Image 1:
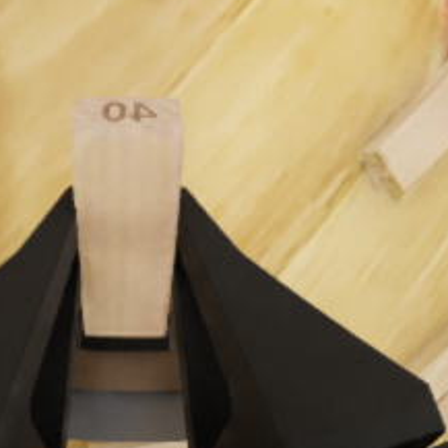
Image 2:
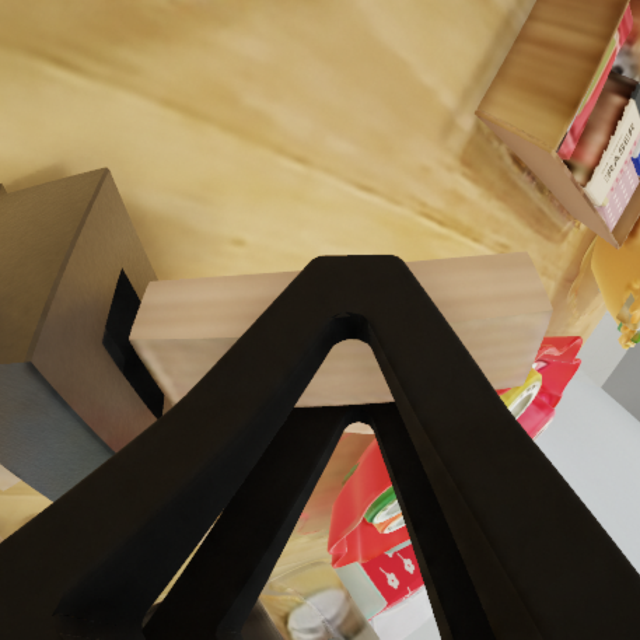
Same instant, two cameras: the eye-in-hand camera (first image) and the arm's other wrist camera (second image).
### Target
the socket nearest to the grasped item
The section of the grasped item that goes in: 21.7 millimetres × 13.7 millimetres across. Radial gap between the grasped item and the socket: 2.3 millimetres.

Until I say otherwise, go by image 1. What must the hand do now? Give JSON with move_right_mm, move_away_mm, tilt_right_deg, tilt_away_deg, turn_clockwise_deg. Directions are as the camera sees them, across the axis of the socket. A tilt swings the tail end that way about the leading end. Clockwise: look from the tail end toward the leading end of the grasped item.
{"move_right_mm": -0.1, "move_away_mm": -0.1, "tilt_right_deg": 0, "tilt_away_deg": 8, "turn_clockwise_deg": 0}

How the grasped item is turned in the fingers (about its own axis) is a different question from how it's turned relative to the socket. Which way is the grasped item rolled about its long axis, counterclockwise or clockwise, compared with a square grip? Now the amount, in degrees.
Clockwise, 1°
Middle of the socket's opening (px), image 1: [124, 328]
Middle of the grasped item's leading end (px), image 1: [125, 319]
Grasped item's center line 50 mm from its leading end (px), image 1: [127, 178]
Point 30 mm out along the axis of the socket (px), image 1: [125, 246]
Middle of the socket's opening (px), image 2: [140, 349]
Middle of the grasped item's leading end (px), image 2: [159, 347]
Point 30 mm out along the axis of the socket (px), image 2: [299, 325]
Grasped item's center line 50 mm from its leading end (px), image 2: [439, 331]
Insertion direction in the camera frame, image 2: [-0.98, 0.18, 0.03]
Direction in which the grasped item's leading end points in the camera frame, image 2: [-0.99, 0.09, 0.13]
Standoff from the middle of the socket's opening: 3.8 mm
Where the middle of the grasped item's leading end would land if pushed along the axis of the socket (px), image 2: [141, 349]
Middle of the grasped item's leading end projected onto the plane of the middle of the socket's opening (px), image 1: [125, 328]
